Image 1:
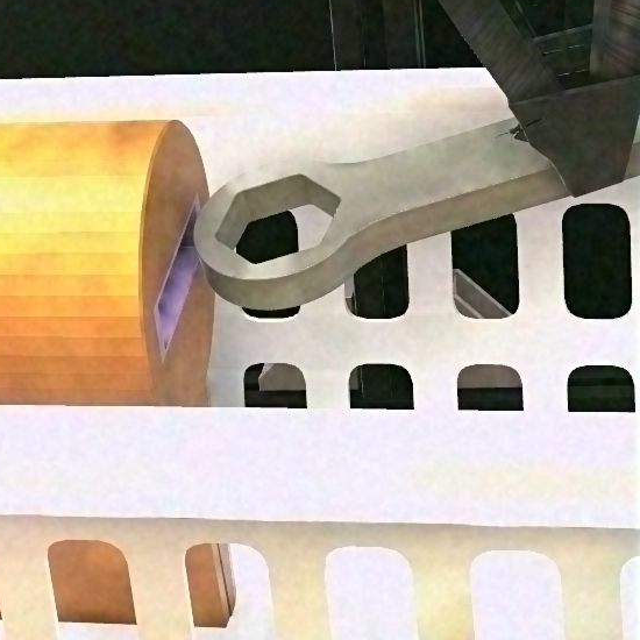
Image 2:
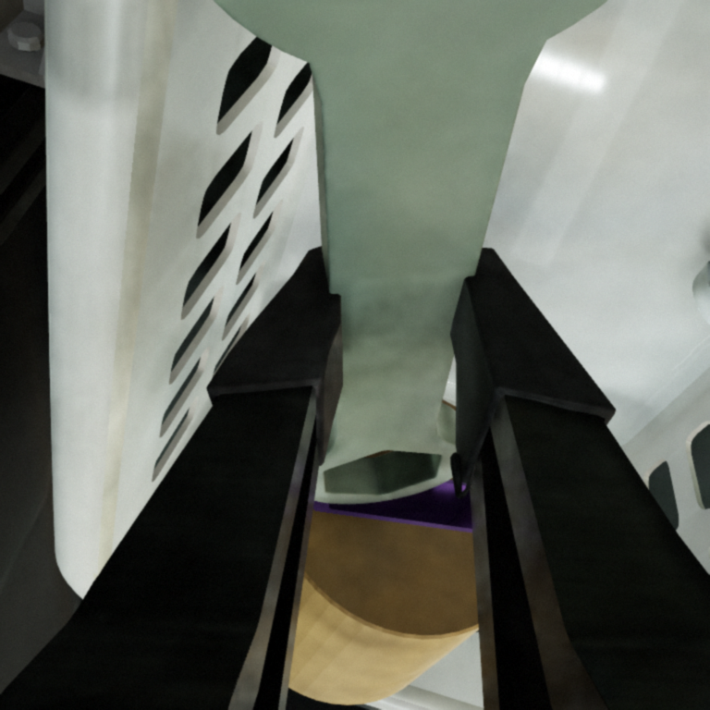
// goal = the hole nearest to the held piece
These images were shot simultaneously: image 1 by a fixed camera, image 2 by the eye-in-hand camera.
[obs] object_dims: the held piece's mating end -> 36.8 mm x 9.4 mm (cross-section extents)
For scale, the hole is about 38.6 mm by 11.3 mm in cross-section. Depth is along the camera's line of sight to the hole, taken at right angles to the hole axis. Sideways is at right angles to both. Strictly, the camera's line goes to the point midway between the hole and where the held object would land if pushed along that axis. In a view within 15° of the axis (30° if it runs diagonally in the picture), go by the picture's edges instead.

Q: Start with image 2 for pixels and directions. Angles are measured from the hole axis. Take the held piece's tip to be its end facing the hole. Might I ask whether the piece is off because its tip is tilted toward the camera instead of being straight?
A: No
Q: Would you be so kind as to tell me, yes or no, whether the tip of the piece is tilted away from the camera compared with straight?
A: Yes
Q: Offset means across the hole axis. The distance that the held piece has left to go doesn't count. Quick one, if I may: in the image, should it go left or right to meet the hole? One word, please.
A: right
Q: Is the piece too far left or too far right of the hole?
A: left
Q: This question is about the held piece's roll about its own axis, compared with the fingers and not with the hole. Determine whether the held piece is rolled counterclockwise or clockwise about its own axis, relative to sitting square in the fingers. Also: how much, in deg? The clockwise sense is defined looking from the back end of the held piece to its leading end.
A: counterclockwise, 11°
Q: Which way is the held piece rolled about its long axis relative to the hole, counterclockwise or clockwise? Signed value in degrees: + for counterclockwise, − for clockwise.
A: 10
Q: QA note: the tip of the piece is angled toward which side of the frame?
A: Right
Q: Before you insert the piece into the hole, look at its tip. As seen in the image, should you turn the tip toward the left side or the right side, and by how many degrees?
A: The left side, 8 degrees
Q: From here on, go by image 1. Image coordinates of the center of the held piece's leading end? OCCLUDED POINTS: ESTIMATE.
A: [199, 257]
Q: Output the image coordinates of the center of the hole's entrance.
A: [180, 275]
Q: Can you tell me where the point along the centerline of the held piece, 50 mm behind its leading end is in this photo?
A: [427, 191]
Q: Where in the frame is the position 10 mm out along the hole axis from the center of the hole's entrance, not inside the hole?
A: [227, 275]
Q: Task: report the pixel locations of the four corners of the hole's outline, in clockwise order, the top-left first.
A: [194, 203], [201, 248], [165, 350], [157, 304]
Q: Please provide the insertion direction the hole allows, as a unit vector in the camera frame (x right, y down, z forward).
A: [-0.96, 0.01, 0.29]
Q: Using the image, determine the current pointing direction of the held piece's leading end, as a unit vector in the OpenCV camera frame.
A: [-0.95, 0.28, 0.13]
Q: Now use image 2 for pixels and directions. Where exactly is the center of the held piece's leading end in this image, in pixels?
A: [374, 483]
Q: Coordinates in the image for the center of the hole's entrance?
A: [408, 498]
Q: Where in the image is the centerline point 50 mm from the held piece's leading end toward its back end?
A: [385, 390]
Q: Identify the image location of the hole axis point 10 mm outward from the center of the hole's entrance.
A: [423, 478]
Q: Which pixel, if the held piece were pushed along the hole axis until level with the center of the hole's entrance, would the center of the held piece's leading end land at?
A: [372, 487]
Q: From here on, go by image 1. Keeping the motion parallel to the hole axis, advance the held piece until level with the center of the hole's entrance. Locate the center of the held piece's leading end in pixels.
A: [189, 257]
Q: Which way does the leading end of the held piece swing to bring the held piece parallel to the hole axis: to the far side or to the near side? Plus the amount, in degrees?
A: far side, 8°
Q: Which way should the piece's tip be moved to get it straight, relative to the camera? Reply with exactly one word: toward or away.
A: away
